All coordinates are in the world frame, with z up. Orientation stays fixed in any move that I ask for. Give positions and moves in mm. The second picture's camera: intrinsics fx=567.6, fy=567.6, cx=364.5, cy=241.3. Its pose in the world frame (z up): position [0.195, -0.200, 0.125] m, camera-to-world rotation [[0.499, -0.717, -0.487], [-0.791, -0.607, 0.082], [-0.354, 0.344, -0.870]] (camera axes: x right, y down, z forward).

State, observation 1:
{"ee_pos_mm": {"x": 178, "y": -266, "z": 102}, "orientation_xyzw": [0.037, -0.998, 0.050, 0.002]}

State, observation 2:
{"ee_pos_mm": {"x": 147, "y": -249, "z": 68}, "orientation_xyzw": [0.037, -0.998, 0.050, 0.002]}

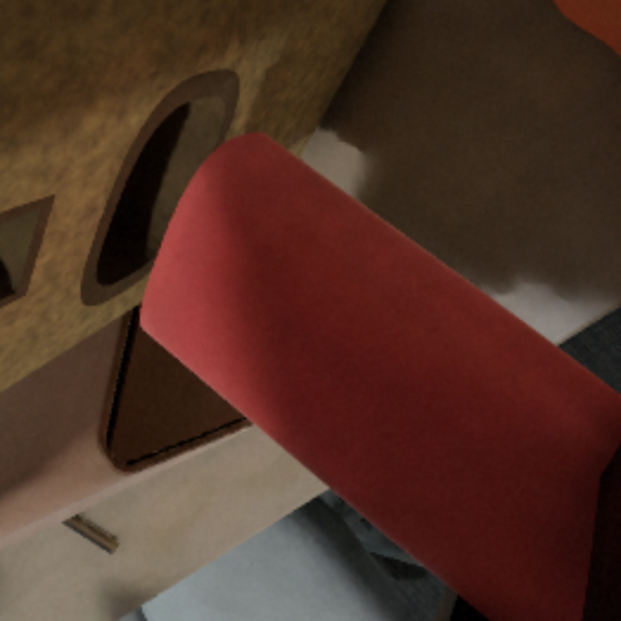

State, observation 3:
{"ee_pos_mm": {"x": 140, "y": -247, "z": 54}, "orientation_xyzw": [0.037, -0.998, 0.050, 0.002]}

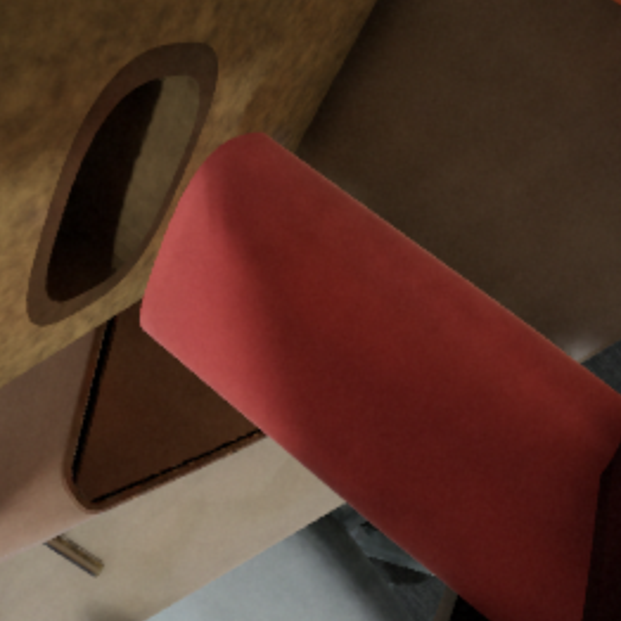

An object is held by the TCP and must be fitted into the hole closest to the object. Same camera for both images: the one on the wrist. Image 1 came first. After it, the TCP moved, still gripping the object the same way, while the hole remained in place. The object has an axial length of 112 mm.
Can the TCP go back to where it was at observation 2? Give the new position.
{"x": 147, "y": -249, "z": 68}
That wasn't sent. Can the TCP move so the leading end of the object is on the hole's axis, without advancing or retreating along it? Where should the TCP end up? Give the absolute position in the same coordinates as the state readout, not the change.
{"x": 145, "y": -247, "z": 64}
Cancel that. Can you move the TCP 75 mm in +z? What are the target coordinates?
{"x": 140, "y": -247, "z": 129}
